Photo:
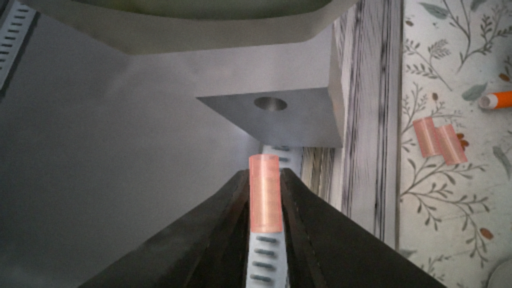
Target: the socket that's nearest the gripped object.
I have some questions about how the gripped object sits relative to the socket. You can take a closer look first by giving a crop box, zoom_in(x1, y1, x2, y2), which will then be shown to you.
zoom_in(150, 60, 340, 250)
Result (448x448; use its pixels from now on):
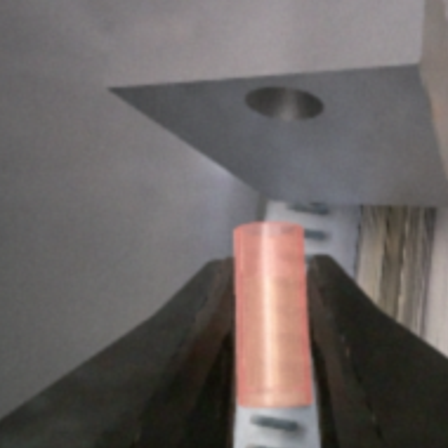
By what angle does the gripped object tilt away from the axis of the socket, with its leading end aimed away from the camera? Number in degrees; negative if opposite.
4
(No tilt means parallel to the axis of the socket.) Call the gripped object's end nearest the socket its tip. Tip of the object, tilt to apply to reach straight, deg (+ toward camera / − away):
4°
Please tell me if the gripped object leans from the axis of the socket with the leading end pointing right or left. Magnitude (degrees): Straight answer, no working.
9 degrees left
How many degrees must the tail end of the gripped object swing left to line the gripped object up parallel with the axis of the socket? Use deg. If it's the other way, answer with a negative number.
9
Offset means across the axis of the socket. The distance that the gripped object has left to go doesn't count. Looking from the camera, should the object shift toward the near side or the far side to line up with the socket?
Far side
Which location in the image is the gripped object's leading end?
(268,229)
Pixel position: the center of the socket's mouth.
(284,104)
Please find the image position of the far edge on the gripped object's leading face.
(267,237)
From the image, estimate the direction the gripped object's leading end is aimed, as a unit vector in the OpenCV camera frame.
[-0.02, -0.96, 0.28]
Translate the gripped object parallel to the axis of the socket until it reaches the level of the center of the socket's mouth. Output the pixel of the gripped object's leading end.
(285,100)
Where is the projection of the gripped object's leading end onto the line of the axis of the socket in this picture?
(267,231)
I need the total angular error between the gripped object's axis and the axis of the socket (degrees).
10
